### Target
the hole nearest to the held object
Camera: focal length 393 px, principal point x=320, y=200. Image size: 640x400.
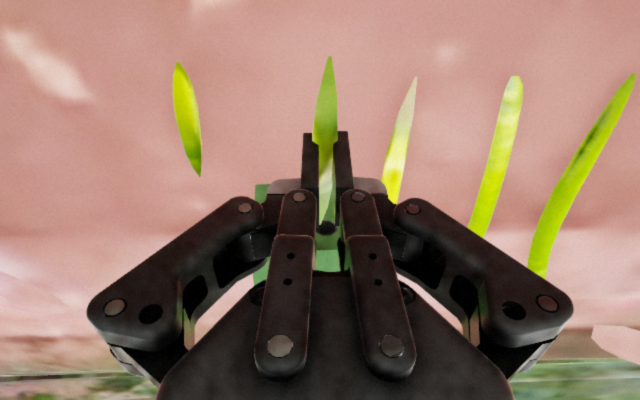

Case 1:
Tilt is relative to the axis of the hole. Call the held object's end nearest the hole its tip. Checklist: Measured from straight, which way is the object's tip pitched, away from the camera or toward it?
The tip is pitched 13° away from the camera.
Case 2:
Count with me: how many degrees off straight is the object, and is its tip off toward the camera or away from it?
13 degrees, away from the camera.
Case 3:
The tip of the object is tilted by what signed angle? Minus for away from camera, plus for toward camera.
-13°
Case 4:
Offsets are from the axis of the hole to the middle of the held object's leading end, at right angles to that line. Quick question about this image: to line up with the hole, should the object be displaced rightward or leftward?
It should be displaced rightward.
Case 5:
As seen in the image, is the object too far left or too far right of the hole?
Too far left
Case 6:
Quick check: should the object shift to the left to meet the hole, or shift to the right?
It should shift to the right.
